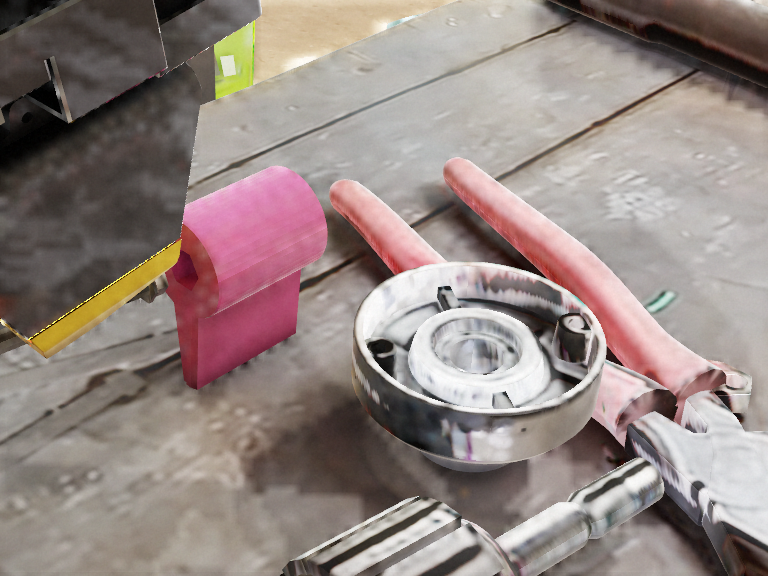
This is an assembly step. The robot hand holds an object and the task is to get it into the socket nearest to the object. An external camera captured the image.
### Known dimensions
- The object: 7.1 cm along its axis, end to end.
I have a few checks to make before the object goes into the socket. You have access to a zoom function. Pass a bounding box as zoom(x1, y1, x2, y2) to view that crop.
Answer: zoom(120, 220, 220, 320)
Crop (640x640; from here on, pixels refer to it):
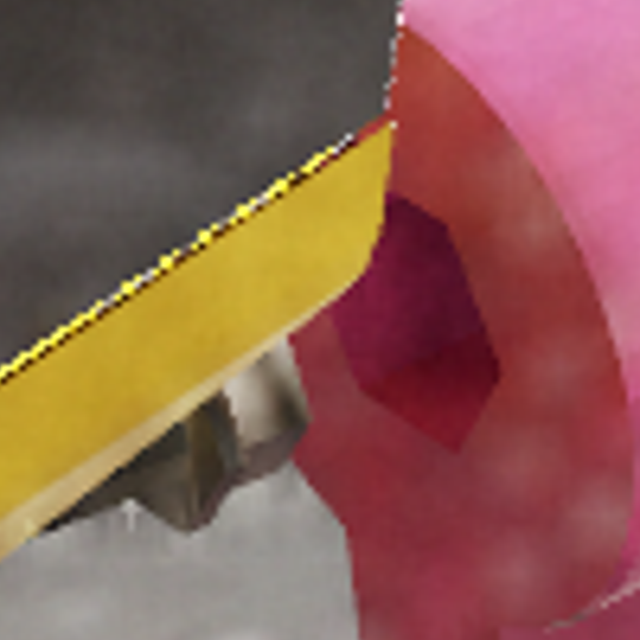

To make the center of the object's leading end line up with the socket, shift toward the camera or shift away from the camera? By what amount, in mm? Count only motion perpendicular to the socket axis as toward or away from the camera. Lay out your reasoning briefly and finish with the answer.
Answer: Leading end at (251, 379), socket at (402, 308)
Gap along the axis ≈ 6.6 mm
Pushed straight in, it lands at (394, 309)
Its miss has a component of 7.3 px away from the camera
Scale that way ≈ 13.98 px/mm
Offset = 7.3 / 13.98 = 0.5 mm
So: toward, 0.5 mm

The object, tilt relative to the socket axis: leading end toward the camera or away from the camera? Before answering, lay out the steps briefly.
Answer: Leading end at (251, 379)
10 mm back along its center line: (24, 469)
If it were straight, that would be at (25, 490)
The difference has a component of 7.5 px toward the camera
At about 13.34 px/mm, that's 7.5 / 13.34 = 0.6 mm
Its tail end leans asin(0.6 / 10) = 3° that way, so its leading end points away from the camera
So: away

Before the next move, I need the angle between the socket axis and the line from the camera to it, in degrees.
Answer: 60 deg

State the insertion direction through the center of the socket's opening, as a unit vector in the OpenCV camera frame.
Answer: [0.68, -0.39, 0.62]

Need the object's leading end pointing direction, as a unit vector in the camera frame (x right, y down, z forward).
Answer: [0.67, -0.32, 0.66]
